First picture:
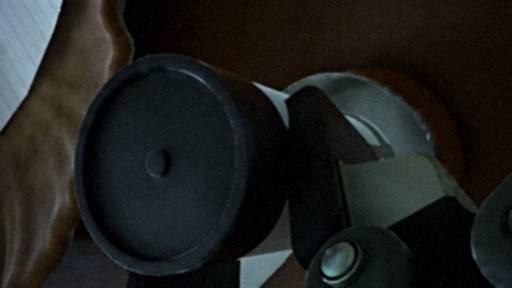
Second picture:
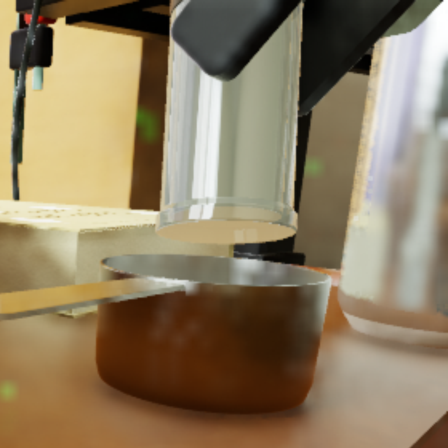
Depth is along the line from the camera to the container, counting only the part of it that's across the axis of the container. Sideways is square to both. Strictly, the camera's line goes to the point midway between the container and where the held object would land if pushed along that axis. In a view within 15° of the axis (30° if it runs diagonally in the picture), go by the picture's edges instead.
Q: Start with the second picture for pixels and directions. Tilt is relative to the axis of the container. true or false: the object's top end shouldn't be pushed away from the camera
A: true
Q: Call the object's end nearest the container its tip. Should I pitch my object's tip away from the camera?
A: Yes.
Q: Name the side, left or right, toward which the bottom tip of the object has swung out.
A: right
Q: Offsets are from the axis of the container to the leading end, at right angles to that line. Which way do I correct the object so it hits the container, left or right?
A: left
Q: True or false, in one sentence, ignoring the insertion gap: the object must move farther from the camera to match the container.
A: False, it must not move farther from the camera.
